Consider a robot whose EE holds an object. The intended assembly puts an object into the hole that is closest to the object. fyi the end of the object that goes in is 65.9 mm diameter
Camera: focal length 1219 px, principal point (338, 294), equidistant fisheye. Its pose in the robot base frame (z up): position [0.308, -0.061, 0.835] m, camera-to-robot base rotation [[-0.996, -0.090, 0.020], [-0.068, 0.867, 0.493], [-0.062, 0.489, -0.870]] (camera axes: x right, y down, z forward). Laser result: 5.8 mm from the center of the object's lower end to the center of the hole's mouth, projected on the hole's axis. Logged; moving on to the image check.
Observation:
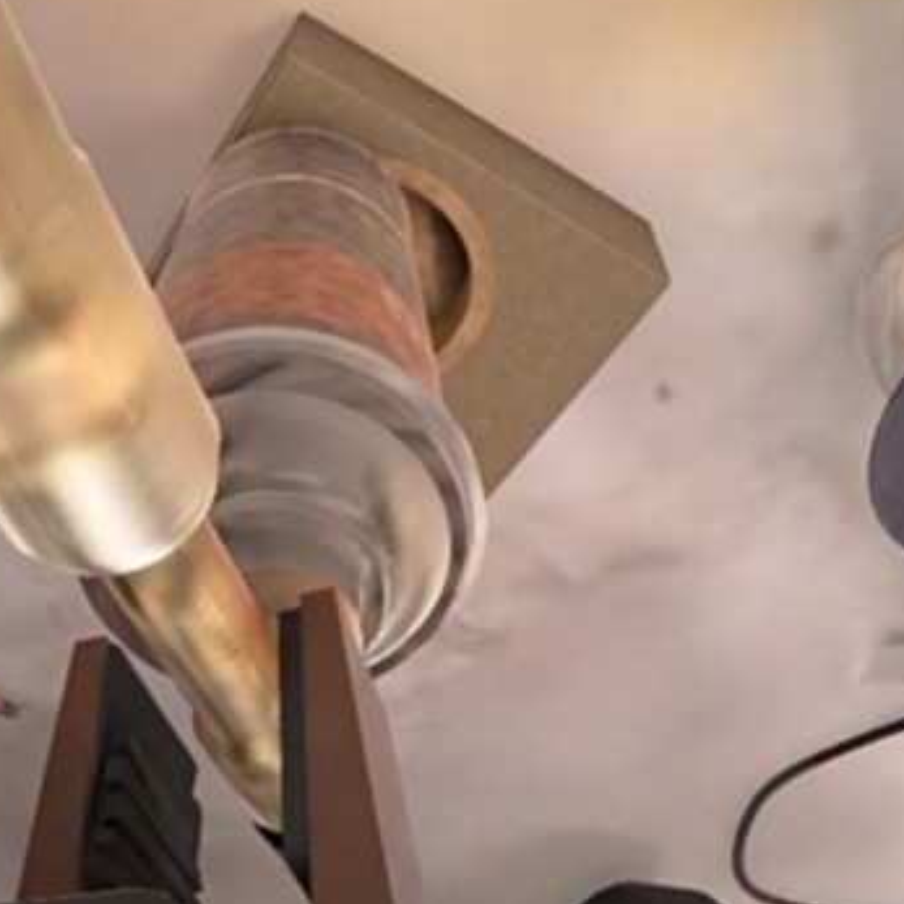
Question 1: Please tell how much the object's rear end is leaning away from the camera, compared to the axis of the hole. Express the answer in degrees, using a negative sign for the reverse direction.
-10

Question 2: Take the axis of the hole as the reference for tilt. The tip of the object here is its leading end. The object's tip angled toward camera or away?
away

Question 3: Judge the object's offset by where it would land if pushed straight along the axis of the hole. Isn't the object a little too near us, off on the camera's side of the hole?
Yes

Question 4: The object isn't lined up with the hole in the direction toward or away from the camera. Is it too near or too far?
Too near

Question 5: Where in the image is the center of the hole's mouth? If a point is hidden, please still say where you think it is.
(355, 282)

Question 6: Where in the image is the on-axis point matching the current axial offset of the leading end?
(354, 292)

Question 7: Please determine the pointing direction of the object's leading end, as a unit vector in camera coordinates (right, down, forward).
[0.00, -0.33, 0.94]

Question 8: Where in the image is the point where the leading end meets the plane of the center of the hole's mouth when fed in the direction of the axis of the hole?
(298, 228)

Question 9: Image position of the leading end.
(297, 237)

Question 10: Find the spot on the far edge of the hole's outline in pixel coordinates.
(338, 379)

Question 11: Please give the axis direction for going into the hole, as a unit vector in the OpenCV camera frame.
[0.06, -0.49, 0.87]

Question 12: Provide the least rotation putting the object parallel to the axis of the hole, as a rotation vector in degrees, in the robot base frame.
[-10, 3, 0]

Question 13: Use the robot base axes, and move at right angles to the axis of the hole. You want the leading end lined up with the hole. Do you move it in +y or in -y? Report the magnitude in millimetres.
+y, 16 mm

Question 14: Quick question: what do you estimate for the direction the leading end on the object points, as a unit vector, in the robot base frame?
[0.05, 0.17, -0.98]

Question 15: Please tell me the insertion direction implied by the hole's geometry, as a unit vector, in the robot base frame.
[0.00, 0.00, -1.00]

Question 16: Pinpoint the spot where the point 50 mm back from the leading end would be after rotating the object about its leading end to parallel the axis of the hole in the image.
(278, 326)

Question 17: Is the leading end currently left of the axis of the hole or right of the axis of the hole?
Left

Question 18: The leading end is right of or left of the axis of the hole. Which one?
Left

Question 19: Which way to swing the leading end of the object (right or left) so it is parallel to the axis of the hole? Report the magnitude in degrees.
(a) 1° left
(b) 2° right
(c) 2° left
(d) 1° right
b

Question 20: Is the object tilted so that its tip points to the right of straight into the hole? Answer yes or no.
no

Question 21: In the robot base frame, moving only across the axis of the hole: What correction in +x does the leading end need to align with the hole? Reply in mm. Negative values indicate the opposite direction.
-18

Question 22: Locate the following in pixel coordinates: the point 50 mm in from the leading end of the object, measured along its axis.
(290, 295)
